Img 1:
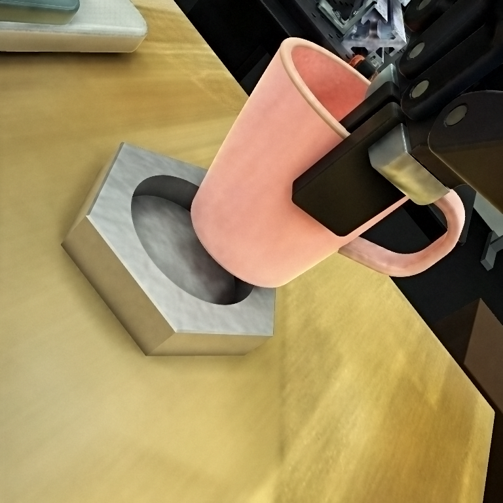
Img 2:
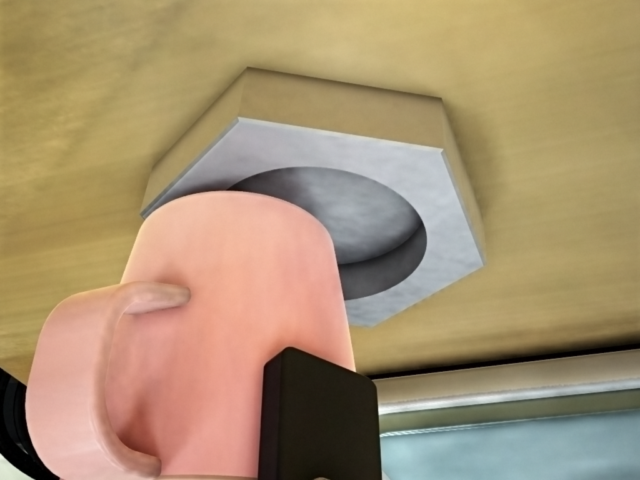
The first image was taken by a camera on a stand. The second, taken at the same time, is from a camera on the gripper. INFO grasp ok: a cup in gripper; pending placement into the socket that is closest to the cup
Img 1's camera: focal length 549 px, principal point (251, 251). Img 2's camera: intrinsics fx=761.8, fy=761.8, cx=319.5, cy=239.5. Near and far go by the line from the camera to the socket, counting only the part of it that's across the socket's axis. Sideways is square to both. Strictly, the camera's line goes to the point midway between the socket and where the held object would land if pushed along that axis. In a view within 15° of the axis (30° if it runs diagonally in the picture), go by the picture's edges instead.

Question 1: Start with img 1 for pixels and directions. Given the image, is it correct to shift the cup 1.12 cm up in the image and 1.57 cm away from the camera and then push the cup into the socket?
No. That move goes the wrong way. Swing the cup's tail end 6.1 deg down in the image, pivoting on its leading end. Move the cup 1.12 cm up in the image and 1.57 cm towards the camera. Then push it straight in.
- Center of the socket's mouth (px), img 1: (198, 237)
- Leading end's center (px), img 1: (242, 238)
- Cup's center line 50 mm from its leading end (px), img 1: (329, 143)
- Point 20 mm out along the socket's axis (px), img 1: (234, 204)
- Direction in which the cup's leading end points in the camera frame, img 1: [-0.58, 0.61, 0.54]
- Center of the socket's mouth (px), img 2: (315, 241)
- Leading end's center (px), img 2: (237, 243)
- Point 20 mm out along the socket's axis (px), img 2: (309, 309)
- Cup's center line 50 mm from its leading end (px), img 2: (221, 445)
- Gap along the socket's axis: 0.39 cm
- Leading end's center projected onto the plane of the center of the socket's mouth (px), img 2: (239, 231)
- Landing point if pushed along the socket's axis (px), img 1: (236, 244)
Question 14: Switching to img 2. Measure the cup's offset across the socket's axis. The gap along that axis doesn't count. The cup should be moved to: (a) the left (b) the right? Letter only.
b
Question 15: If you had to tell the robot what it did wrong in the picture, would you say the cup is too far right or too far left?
I'd say it's too far left.
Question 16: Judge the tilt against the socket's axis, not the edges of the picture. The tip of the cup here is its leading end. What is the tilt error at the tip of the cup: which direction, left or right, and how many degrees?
Left, 4.2°
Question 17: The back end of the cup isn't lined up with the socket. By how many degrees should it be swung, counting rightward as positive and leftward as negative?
-4.2°
